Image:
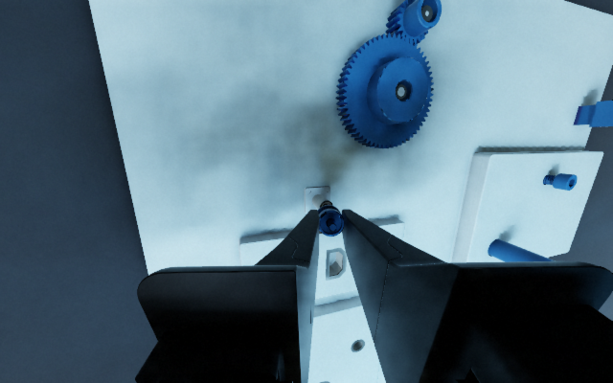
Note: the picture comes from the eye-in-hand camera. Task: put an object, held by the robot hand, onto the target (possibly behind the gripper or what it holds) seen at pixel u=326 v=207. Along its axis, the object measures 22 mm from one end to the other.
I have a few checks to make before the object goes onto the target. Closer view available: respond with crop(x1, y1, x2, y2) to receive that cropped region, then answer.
crop(280, 180, 380, 280)
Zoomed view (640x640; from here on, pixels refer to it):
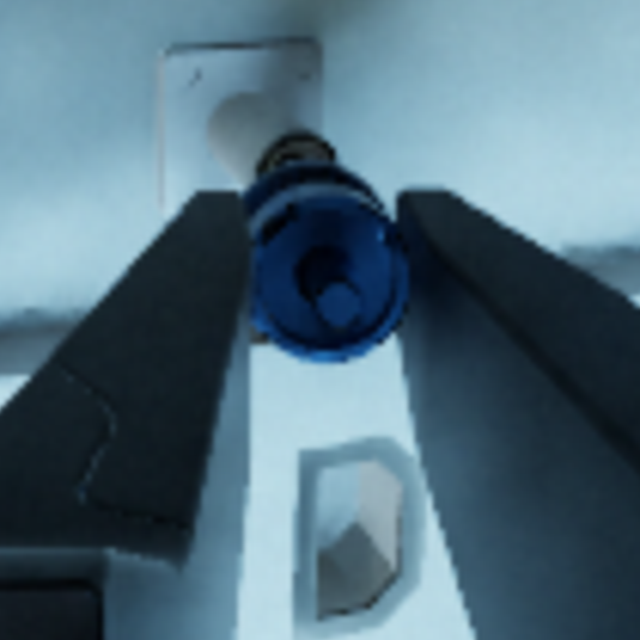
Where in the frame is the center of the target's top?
x=299, y=177
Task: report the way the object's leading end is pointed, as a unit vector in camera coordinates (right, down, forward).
[0.01, -0.09, 1.00]
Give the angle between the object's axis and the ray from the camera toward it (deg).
13
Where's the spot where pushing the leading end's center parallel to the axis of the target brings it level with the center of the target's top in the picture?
x=297, y=228
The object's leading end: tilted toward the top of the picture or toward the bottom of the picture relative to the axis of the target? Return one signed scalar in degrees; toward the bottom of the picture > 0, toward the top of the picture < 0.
9
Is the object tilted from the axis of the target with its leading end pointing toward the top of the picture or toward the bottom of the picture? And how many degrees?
9° down
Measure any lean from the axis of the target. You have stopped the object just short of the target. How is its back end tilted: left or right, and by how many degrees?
Left, 16°
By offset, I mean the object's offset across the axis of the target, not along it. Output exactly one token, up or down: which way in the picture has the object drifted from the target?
down
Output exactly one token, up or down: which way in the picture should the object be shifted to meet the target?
up
